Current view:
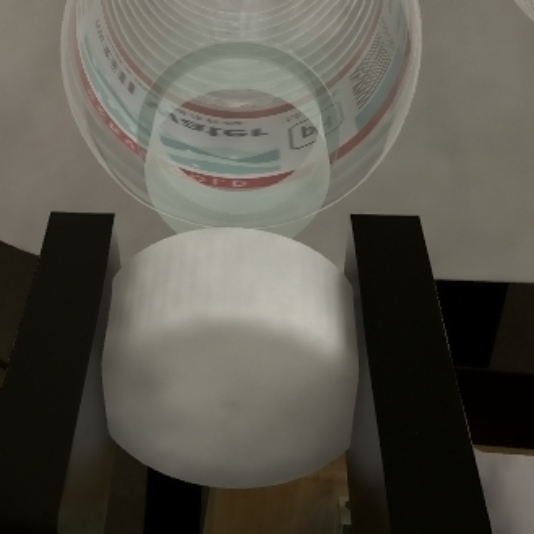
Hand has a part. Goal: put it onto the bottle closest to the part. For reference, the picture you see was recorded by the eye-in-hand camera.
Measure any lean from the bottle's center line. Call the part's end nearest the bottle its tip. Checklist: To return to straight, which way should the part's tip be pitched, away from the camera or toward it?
The tip should be pitched 10.5° away from the camera.
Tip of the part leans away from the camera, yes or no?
No
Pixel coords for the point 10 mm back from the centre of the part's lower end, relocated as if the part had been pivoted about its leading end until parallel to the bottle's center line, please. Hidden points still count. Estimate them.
x=228, y=387
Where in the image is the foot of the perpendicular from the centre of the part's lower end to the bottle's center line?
x=232, y=284
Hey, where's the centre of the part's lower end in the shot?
x=230, y=325
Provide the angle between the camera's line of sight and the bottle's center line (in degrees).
24.7 degrees
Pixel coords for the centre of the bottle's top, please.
x=237, y=139
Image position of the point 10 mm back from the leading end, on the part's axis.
x=228, y=401
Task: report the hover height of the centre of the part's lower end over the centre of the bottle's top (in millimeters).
36.5 mm
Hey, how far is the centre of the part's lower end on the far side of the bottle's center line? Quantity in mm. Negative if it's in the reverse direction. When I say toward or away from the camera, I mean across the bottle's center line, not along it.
5.2
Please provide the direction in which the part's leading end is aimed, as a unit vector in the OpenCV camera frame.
[0.08, -0.58, 0.81]
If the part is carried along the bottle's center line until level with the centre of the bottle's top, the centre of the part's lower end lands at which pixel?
x=235, y=172
